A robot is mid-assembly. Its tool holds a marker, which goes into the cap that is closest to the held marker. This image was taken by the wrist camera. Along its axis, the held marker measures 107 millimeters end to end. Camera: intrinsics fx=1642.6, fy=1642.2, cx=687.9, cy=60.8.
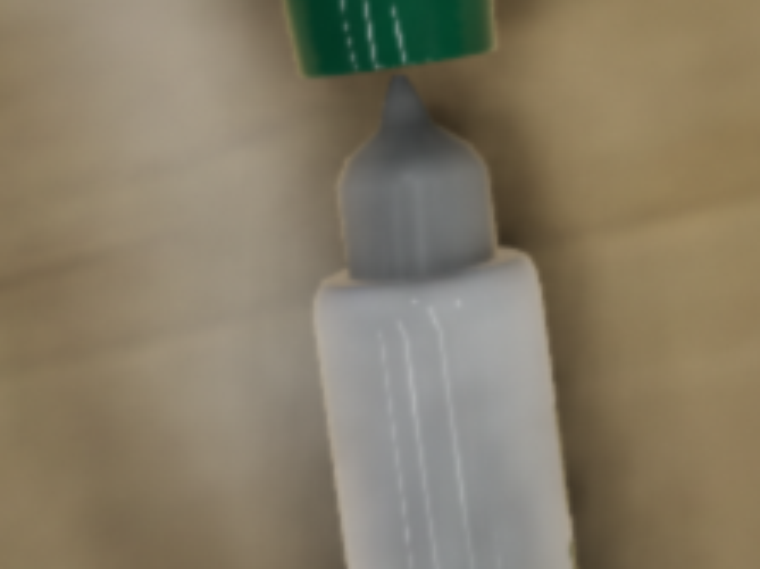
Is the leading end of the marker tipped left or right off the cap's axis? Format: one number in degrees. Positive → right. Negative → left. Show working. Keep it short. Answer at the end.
Leading end at (398, 75)
30 mm back along its center line: (448, 453)
If it were straight, that would be at (454, 450)
The difference has a component of 6.9 px left
At about 12.89 px/mm, that's 6.9 / 12.89 = 0.5 mm
Its rear end leans asin(0.5 / 30) = 1° that way, so its leading end points right
=> 1
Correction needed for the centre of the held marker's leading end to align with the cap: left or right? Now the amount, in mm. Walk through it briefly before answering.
Leading end at (398, 75), cap at (399, 64)
Gap along the axis ≈ 0.9 mm
Pushed straight in, it lands at (397, 64)
Its miss has a component of 2.2 px left
Scale that way ≈ 13.09 px/mm
Offset = 2.2 / 13.09 = 0.2 mm
=> 0.2 mm right
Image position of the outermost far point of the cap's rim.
(398, 62)
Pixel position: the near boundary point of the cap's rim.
(399, 66)
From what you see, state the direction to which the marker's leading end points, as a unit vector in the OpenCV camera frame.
[-0.12, -0.99, -0.04]
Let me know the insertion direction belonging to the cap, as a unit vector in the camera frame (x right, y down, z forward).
[-0.14, -0.99, -0.05]
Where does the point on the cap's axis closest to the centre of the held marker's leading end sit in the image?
(401, 75)
